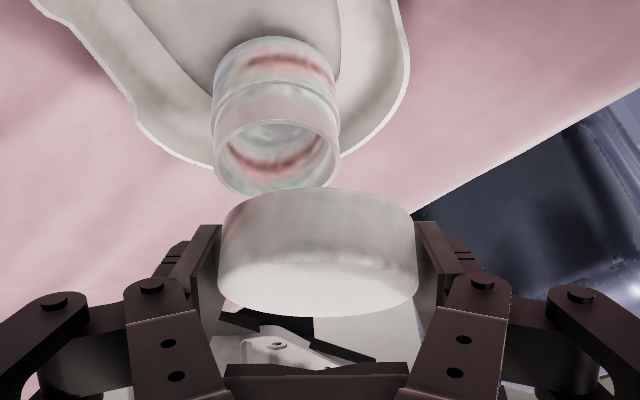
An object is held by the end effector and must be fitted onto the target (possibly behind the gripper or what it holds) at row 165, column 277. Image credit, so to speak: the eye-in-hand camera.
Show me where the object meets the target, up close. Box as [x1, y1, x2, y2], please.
[130, 0, 490, 360]
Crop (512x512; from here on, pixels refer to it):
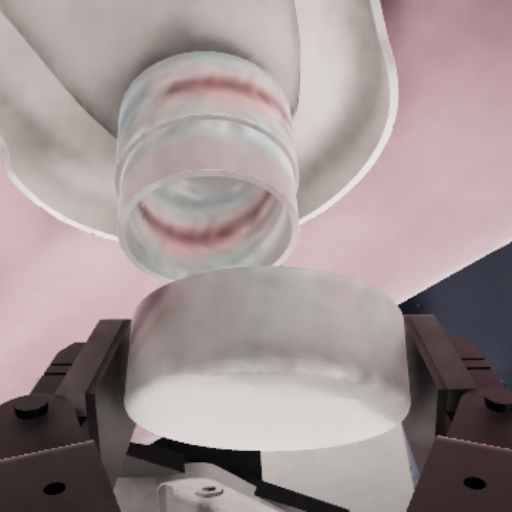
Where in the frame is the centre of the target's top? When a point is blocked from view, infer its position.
(209, 236)
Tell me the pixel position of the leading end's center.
(267, 328)
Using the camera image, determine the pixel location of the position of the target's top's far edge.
(214, 289)
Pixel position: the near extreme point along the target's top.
(202, 170)
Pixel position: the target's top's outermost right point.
(300, 230)
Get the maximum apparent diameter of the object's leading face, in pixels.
271
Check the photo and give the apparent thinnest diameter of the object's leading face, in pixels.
108
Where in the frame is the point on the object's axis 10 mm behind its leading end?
(267, 373)
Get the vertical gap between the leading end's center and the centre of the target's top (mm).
36.7
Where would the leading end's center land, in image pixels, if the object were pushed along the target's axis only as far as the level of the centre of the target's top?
(256, 198)
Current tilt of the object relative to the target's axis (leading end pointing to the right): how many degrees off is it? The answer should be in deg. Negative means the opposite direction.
4
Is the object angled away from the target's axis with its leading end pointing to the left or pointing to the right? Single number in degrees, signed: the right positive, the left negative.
4
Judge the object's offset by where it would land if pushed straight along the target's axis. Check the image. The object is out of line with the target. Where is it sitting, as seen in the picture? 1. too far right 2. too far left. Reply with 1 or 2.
1
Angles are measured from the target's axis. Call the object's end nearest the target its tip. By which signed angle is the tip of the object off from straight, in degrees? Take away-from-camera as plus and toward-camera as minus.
-10°
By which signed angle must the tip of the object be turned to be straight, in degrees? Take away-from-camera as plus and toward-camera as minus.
+10°
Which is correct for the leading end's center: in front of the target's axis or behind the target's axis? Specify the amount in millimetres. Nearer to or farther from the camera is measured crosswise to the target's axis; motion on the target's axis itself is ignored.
12.9 mm in front
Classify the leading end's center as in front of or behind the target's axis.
In front
